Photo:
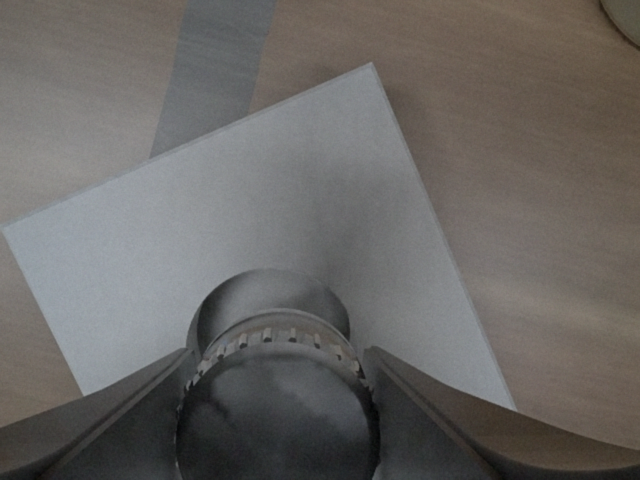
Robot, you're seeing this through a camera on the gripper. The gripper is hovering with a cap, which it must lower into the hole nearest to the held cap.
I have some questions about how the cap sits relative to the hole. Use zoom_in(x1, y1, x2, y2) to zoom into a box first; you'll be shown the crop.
zoom_in(90, 100, 470, 480)
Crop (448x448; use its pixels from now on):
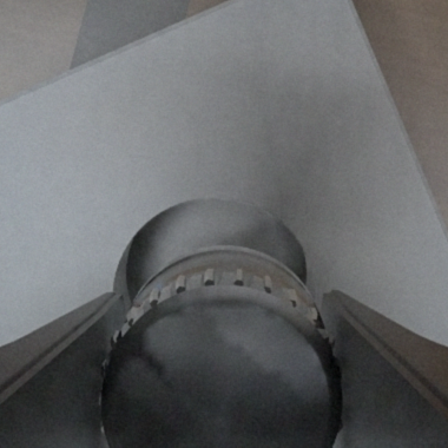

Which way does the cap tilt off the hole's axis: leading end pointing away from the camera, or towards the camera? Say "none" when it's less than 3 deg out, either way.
none

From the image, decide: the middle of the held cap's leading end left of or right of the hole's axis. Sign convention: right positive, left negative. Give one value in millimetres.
2.2

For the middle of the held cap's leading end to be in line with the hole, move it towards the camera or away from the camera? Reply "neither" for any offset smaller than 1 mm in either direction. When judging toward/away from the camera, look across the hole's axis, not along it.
Towards

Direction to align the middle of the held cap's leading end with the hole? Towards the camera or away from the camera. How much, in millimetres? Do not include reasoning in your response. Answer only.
Towards, 3.6 mm
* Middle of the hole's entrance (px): (214, 297)
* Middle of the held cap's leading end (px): (224, 340)
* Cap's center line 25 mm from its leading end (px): (222, 396)
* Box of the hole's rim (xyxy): [113, 197, 314, 394]
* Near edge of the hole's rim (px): (221, 197)
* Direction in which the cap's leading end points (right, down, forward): [-0.05, -0.08, 1.00]
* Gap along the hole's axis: 14.0 mm
